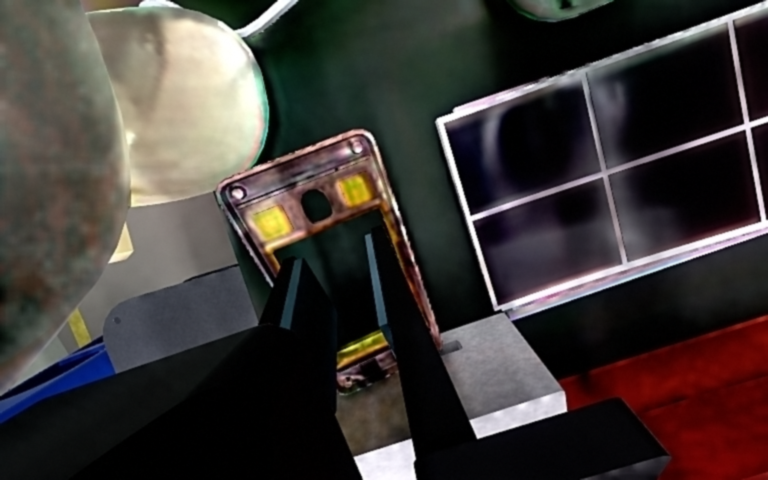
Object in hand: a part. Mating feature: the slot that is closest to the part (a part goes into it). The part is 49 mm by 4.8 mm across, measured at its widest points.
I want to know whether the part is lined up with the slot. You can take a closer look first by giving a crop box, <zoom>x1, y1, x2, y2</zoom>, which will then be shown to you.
<zoom>160, 30, 600, 470</zoom>
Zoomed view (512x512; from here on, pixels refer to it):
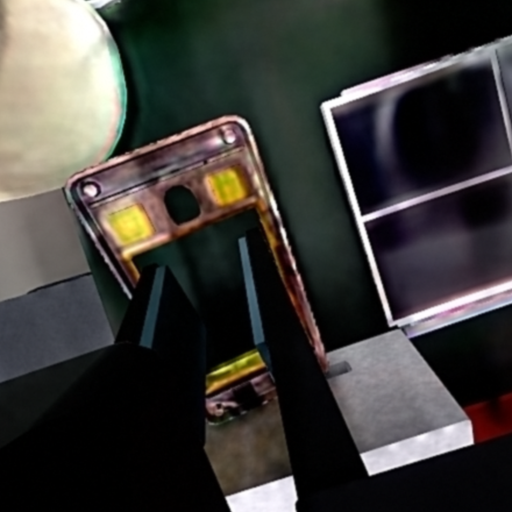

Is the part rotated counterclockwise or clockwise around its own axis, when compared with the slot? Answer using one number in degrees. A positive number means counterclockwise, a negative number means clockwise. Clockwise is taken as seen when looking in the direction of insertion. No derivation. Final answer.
+8

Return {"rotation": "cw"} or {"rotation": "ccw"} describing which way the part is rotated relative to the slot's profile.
{"rotation": "ccw"}

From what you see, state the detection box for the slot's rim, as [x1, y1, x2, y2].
[225, 359, 352, 413]

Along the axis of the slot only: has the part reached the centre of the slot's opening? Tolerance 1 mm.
yes

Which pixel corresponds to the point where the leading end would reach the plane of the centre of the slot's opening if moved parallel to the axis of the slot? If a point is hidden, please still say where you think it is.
[271, 396]

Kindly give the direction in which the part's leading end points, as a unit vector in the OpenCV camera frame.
[0.32, 0.86, 0.41]

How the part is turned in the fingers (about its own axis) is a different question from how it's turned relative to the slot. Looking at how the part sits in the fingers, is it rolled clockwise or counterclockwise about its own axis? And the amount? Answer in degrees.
counterclockwise, 9°

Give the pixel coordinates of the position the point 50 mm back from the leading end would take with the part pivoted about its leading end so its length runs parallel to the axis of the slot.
[218, 288]

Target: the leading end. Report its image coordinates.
[270, 395]

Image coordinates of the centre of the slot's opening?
[286, 386]

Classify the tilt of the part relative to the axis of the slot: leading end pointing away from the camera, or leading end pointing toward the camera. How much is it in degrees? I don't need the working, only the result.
away, 1°

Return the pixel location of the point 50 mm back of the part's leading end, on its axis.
[220, 288]
